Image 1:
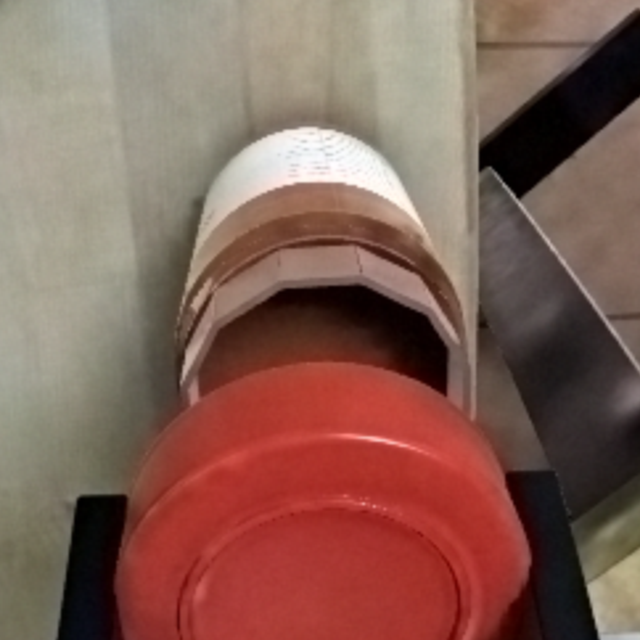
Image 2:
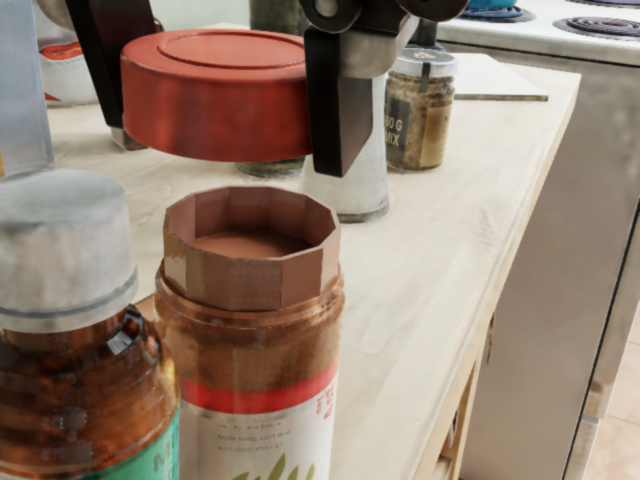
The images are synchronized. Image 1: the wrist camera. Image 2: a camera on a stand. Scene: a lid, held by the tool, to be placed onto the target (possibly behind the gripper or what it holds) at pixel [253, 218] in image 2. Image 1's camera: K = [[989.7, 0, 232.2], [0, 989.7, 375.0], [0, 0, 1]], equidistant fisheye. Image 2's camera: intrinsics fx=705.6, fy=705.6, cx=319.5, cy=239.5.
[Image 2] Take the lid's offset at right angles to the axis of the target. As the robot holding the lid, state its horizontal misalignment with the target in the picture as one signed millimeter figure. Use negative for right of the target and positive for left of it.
+4.9 mm

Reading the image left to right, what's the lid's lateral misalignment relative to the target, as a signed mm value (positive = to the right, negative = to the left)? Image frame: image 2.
-4.9 mm

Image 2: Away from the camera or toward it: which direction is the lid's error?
Toward the camera.

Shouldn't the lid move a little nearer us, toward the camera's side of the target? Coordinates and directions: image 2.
No

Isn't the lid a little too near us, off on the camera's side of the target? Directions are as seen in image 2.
Yes
